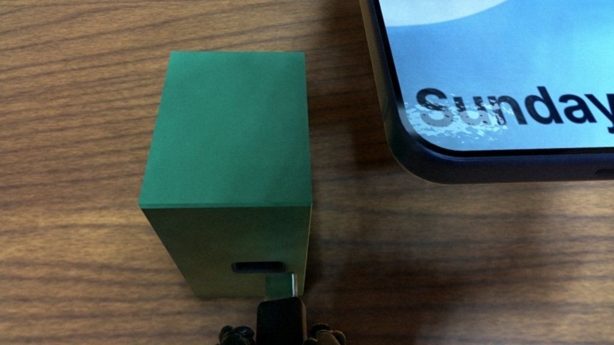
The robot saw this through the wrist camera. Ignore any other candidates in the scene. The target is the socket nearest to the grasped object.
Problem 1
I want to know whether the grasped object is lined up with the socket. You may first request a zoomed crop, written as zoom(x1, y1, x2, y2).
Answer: zoom(180, 175, 350, 345)
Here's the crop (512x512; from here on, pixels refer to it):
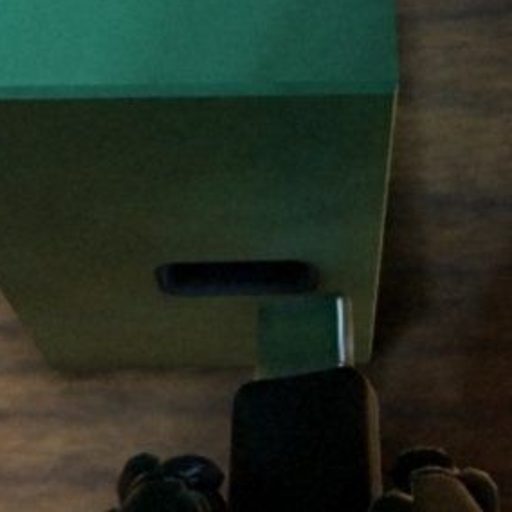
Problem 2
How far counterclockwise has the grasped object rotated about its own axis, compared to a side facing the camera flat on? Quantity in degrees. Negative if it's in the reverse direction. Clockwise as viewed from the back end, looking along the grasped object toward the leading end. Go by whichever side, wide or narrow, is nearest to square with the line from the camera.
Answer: 18
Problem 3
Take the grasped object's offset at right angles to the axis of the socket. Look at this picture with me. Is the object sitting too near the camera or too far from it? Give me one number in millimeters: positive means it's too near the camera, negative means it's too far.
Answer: +1.7 mm
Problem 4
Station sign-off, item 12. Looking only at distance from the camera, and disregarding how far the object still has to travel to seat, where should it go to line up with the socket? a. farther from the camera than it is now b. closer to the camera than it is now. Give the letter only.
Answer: a
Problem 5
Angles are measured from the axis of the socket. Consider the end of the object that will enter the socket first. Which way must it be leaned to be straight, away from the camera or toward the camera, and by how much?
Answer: Toward the camera, 10°
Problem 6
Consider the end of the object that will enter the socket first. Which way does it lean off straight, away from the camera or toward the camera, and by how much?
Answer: Away from the camera, 10°
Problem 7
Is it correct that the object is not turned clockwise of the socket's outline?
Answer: Yes
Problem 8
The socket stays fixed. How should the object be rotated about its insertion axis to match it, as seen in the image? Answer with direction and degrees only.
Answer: clockwise 17 degrees
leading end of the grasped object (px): [304, 299]
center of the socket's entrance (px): [237, 278]
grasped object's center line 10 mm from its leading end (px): [304, 412]
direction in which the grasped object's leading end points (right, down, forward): [-0.05, -0.72, 0.69]
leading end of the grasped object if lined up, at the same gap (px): [237, 307]
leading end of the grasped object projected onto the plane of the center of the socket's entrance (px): [304, 271]
